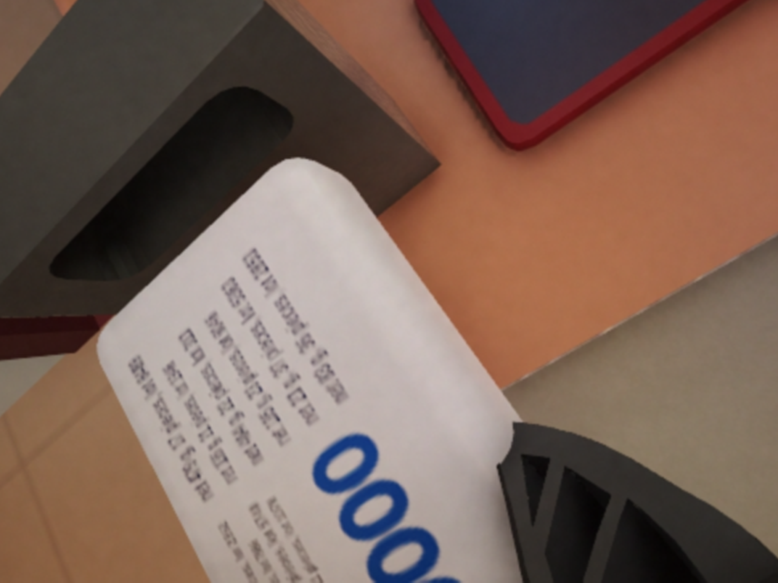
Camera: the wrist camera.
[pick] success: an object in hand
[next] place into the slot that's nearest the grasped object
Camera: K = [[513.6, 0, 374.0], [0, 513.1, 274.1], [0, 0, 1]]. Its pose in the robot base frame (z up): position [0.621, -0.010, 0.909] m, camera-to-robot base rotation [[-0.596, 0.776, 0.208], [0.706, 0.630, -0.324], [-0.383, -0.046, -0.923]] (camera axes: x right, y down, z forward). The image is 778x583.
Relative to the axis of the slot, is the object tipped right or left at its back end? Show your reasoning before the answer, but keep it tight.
Leading end at [211, 249]
50 mm back along its center line: [329, 443]
If it were straight, that would be at [322, 447]
The difference has a component of 8.2 px right
At about 5.11 px/mm, that's 8.2 / 5.11 = 1.6 mm
Its back end leans asin(1.6 / 50) = 2° that way, so its leading end points left
Answer: Right
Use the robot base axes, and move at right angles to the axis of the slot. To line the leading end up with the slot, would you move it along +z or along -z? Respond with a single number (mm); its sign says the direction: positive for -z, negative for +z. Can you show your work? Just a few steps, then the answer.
Move right ≈ -1.9 mm, along [-0.82, 0.22, -0.54]
Move to the far side ≈ 3.9 mm, along [0.52, -0.14, -0.84]
z: -1.9 × -0.54 + 3.9 × -0.84 = -2.2 mm
Answer: 2.2
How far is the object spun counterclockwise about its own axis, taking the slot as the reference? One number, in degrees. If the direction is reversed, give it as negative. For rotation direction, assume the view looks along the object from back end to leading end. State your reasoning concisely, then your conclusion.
Across its leading end, its midline runs from [128, 326] to [308, 160]
Matched to the slot, that would run from [129, 326] to [307, 160]
So it's rolled about 0°
Answer: 0
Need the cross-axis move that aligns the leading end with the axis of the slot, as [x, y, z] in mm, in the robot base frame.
[3.6, -1.0, -2.3]
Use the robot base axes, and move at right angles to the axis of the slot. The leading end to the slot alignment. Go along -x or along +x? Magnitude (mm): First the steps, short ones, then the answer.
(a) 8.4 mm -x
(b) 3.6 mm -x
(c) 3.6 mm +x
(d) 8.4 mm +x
Move right ≈ -1.9 mm, along [-0.82, 0.22, -0.54]
Move to the far side ≈ 3.9 mm, along [0.52, -0.14, -0.84]
x: -1.9 × -0.82 + 3.9 × 0.52 = 3.6 mm
Answer: c
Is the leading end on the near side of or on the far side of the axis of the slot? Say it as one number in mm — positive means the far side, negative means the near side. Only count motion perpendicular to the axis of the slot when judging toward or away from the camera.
-3.9
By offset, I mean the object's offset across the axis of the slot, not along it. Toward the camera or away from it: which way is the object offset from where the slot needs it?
Toward
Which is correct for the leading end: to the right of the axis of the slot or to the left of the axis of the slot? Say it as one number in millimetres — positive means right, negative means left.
1.9
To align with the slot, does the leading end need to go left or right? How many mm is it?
Left, 1.9 mm
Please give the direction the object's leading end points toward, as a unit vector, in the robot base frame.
[-0.24, -0.97, 0.03]
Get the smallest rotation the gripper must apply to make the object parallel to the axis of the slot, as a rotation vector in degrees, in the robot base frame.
[1, 0, -1]
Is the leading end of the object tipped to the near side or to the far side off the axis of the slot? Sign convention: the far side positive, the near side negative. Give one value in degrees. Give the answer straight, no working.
-1
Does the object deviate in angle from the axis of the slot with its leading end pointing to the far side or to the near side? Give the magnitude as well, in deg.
Near side, 1°
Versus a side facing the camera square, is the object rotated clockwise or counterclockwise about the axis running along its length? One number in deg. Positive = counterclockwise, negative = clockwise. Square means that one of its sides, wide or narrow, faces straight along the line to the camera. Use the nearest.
31
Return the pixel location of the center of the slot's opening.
[173, 197]
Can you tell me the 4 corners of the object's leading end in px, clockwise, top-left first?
[92, 329], [282, 148], [329, 170], [159, 324]
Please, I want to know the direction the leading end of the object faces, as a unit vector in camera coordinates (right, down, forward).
[-0.55, -0.80, 0.24]
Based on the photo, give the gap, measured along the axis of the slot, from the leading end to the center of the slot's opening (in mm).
19.0 mm
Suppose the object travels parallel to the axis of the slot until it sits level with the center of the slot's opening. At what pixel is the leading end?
[176, 185]
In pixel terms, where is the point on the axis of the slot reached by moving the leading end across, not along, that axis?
[208, 260]
